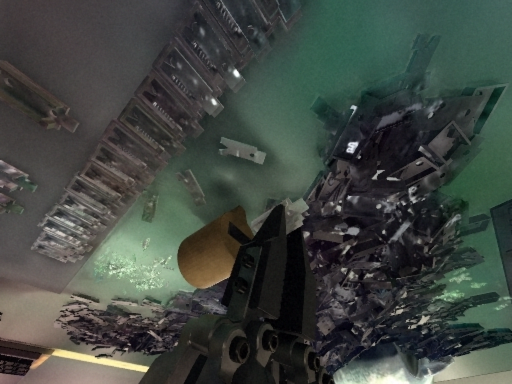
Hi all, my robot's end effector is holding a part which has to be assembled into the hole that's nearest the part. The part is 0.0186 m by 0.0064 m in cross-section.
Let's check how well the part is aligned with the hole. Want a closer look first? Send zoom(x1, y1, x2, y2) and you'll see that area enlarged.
zoom(230, 150, 350, 270)
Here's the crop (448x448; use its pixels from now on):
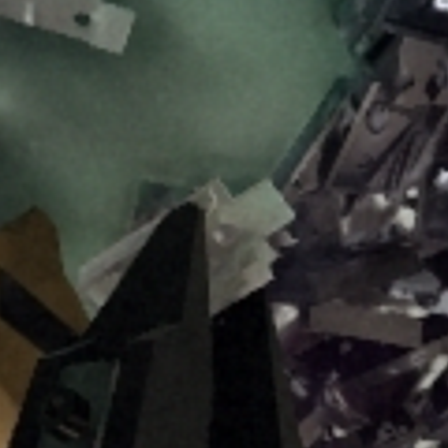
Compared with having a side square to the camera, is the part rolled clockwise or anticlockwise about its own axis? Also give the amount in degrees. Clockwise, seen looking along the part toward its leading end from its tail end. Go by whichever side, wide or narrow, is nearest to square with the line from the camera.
Anticlockwise, 29°
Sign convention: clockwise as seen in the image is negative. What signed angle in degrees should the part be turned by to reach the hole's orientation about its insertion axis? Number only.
11
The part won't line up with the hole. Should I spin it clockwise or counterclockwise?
Spin it 11° counterclockwise.
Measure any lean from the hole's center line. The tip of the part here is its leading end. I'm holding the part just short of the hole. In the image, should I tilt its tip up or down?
Up
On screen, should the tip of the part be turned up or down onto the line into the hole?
up
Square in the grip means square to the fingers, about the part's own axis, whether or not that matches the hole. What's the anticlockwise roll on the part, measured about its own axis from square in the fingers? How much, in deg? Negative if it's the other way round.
-11
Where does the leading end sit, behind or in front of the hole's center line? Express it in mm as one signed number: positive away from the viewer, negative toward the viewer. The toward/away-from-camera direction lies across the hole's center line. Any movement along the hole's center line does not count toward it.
-0.4
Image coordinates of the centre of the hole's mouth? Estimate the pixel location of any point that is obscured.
(40, 325)
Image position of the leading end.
(106, 314)
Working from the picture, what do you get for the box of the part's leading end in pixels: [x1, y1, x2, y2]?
[73, 269, 137, 359]
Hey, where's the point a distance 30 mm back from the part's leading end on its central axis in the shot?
(245, 228)
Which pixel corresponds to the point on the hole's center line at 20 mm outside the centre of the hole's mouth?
(124, 277)
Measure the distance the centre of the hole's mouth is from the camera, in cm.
12.8 cm
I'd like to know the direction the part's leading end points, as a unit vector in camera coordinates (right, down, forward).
[-0.79, 0.56, 0.27]
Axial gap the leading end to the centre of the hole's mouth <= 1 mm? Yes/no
No
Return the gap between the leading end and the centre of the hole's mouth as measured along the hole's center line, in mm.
13.6 mm
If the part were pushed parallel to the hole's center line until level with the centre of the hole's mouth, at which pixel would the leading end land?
(49, 345)
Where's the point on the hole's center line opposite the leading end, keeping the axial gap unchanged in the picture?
(96, 293)
